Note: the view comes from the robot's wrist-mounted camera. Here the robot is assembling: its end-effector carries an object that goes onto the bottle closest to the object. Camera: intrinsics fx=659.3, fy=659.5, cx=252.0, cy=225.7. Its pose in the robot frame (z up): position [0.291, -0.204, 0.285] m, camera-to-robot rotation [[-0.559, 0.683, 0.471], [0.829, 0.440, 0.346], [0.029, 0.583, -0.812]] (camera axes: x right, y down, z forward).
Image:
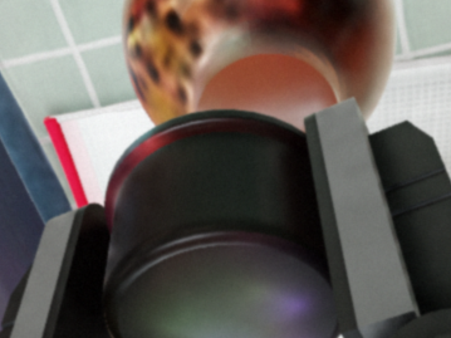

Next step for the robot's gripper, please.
Tilt the object's rear end 7° toward the viewer, pivoting on its leading end. Shift the object 7.6 mm to the right and 2.3 mm away from the viewer. Then slide it straight on.
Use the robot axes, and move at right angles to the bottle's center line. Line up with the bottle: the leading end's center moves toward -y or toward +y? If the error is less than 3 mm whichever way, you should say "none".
+y
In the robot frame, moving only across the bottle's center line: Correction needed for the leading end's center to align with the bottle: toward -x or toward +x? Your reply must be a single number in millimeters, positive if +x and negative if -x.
-2.6
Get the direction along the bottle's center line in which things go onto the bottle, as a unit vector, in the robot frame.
[0.00, 0.00, -1.00]
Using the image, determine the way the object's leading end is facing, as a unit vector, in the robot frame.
[-0.09, -0.09, -0.99]
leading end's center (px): (224, 207)
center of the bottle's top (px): (267, 122)
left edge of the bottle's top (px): (195, 126)
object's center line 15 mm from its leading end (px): (227, 285)
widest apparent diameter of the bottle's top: 144 px
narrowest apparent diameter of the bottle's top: 129 px
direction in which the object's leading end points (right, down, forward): [-0.05, -0.68, 0.73]
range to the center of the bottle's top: 12.2 cm
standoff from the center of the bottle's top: 30.3 mm
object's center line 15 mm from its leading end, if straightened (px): (224, 274)
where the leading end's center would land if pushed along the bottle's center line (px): (225, 113)
